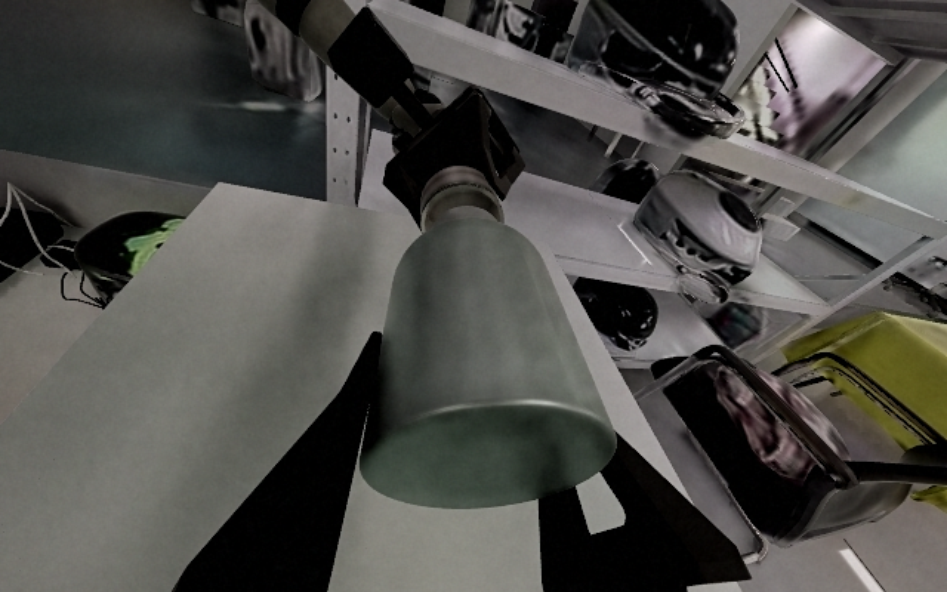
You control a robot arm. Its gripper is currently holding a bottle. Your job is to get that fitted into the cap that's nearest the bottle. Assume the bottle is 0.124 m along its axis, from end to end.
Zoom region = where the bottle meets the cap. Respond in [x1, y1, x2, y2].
[280, 162, 710, 592]
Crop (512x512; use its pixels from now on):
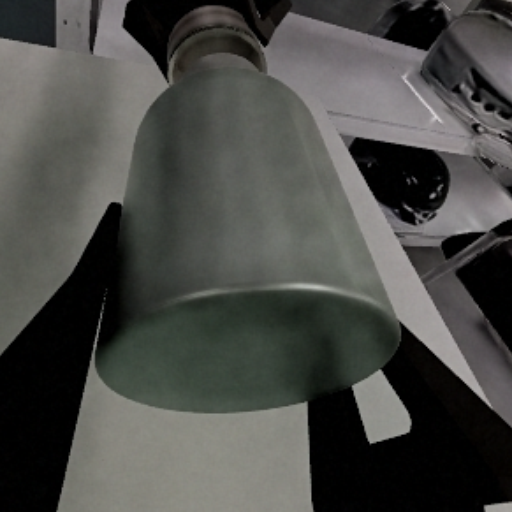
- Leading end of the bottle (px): [221, 93]
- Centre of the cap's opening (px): [218, 75]
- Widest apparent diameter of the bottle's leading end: 86 px
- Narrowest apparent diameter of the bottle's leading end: 75 px
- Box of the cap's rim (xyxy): [172, 32, 262, 112]
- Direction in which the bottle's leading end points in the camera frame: [-0.07, -0.66, 0.75]
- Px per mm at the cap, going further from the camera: 1.7
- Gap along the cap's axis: 16.3 mm
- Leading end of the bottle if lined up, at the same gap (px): [221, 93]
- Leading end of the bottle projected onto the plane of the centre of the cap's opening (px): [218, 75]

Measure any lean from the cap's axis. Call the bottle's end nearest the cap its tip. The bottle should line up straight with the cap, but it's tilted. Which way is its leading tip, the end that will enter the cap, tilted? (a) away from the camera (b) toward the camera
a

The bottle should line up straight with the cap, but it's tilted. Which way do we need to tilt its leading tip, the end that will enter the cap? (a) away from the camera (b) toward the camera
b
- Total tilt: 4°
